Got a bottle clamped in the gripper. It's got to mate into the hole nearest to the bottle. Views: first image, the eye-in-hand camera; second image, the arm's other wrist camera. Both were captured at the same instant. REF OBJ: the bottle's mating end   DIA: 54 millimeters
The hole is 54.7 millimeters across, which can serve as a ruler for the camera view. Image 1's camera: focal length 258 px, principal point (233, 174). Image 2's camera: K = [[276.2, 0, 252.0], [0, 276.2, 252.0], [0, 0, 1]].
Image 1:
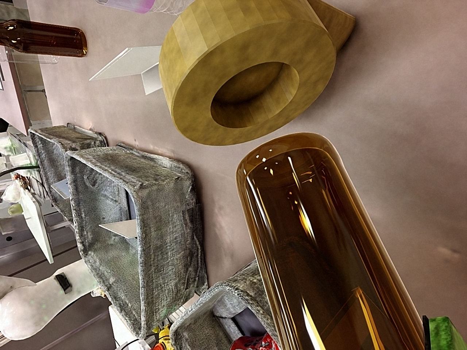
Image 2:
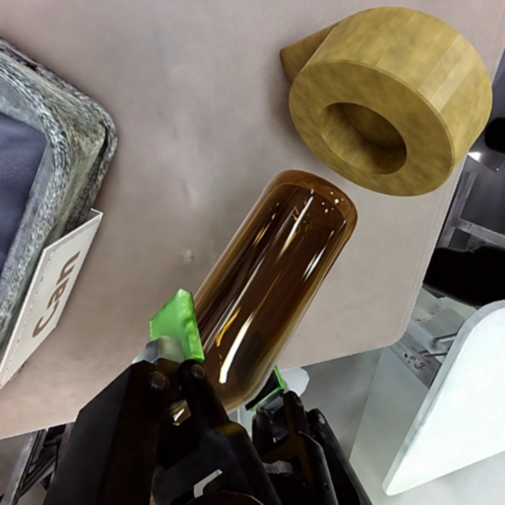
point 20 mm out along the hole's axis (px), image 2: (338, 169)

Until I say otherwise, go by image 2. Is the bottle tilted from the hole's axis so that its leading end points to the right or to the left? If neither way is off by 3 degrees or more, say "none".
left
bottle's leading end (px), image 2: (317, 196)
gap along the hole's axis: 39.7 mm
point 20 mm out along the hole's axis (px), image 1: (267, 127)
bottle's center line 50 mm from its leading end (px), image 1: (315, 252)
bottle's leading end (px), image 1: (280, 158)
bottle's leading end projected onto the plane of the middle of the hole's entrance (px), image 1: (254, 100)

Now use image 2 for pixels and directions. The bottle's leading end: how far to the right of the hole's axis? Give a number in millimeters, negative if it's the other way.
-0.5
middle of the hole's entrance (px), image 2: (359, 141)
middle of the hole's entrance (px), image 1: (255, 100)
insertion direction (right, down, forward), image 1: [-0.32, -0.88, 0.35]
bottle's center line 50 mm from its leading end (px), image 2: (270, 271)
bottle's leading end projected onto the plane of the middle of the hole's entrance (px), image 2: (358, 140)

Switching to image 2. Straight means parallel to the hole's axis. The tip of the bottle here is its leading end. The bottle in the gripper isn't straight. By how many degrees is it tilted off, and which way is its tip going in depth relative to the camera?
5°, tip away from the camera

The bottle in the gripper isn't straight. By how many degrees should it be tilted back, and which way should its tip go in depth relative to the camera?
5°, tip toward the camera

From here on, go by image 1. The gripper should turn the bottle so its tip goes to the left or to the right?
So the tip goes to the left.

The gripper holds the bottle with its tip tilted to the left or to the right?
The tip is tilted to the right.
